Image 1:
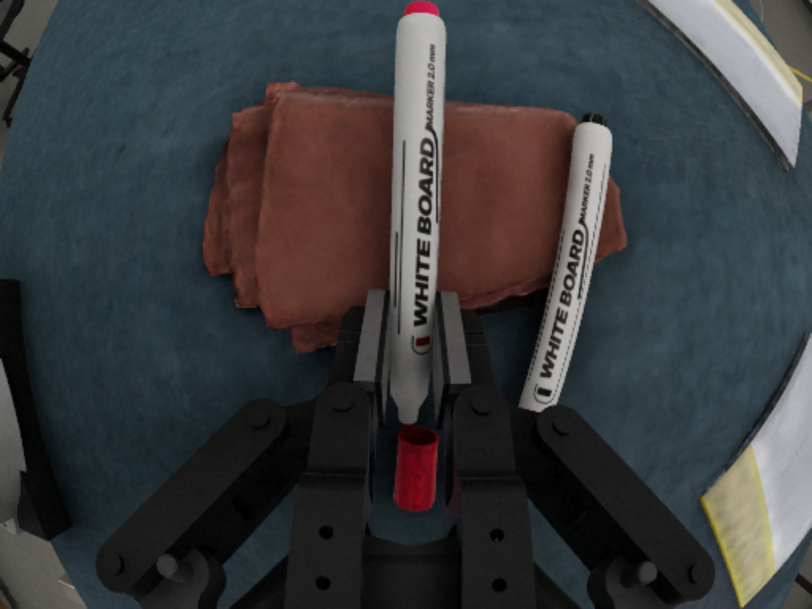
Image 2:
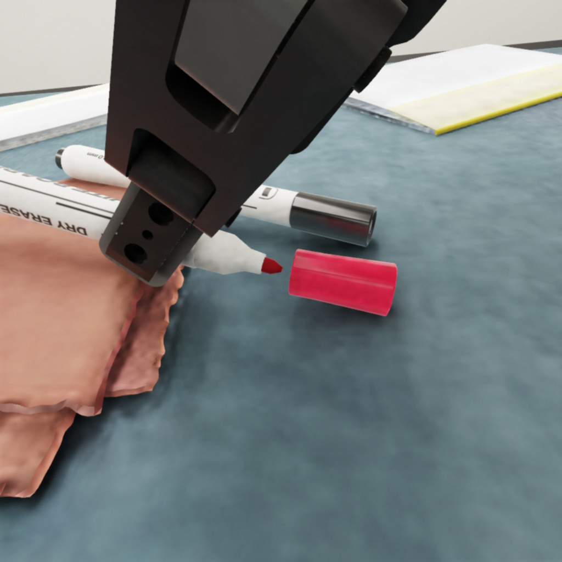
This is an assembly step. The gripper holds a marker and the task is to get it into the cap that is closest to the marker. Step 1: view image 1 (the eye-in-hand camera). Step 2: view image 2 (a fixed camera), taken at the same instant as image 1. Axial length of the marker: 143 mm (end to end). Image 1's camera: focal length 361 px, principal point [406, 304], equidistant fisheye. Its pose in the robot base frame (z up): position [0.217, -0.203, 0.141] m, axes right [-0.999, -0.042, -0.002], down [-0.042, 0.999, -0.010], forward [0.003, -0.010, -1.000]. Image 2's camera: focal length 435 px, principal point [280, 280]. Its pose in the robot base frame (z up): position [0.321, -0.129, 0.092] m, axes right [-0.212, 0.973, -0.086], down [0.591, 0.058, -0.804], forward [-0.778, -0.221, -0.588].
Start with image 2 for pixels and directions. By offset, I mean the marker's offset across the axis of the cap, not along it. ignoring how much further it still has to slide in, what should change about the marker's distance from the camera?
make it farther
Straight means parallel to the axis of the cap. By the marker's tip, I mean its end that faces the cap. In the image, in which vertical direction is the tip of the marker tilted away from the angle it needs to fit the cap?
Down
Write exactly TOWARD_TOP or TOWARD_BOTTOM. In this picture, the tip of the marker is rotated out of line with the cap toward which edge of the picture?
TOWARD_BOTTOM
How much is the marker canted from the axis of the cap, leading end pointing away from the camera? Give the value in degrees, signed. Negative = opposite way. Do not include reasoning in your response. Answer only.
5
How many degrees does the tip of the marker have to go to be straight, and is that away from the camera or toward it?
5°, toward the camera
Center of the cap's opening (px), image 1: [418, 436]
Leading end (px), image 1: [407, 432]
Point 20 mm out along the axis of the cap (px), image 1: [421, 386]
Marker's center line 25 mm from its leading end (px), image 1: [409, 371]
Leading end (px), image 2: [281, 269]
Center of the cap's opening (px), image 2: [293, 271]
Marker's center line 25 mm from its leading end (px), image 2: [204, 247]
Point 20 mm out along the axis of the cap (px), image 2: [232, 260]
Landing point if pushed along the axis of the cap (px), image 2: [291, 271]
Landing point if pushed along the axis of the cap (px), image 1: [407, 439]
